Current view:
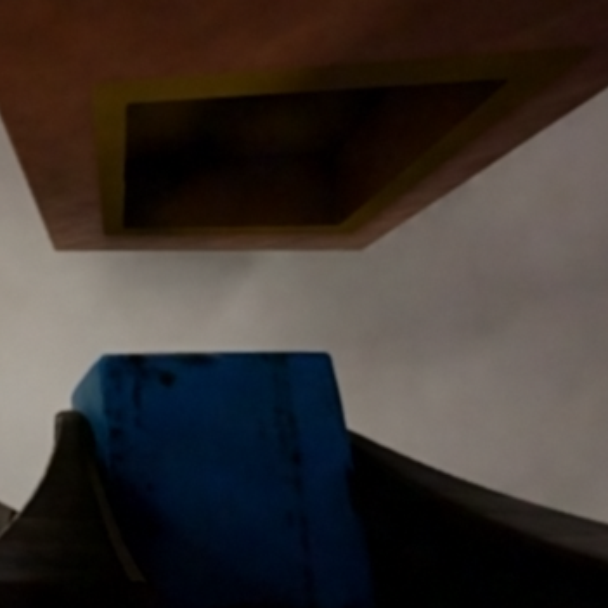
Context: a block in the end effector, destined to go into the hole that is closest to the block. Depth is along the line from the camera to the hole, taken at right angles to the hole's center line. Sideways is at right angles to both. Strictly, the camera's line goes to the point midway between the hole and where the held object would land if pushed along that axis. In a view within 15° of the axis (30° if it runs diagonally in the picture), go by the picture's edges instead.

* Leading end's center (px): (176, 374)
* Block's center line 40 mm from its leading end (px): (193, 539)
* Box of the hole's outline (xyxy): [122, 78, 513, 228]
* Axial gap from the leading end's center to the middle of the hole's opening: 39.2 mm
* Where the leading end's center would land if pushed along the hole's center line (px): (180, 229)

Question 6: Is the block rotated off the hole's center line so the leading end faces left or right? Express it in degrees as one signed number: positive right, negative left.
-7

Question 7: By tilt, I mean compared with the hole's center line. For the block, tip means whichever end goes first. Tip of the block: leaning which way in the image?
Left

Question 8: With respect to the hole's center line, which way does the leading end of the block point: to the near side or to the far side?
Far side

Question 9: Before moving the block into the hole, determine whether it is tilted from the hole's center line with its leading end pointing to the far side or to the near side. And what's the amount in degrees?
Far side, 6°

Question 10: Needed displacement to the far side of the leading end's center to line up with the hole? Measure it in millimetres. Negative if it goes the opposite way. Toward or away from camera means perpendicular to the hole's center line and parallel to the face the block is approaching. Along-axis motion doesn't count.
-25.9

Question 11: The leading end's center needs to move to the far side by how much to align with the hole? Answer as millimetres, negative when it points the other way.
-25.9

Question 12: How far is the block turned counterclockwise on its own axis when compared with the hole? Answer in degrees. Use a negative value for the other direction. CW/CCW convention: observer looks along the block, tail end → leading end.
-12

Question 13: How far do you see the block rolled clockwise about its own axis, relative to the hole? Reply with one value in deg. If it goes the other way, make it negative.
+12

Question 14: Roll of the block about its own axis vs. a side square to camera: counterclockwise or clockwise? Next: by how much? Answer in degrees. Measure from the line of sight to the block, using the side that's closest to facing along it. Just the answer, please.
Clockwise, 20°
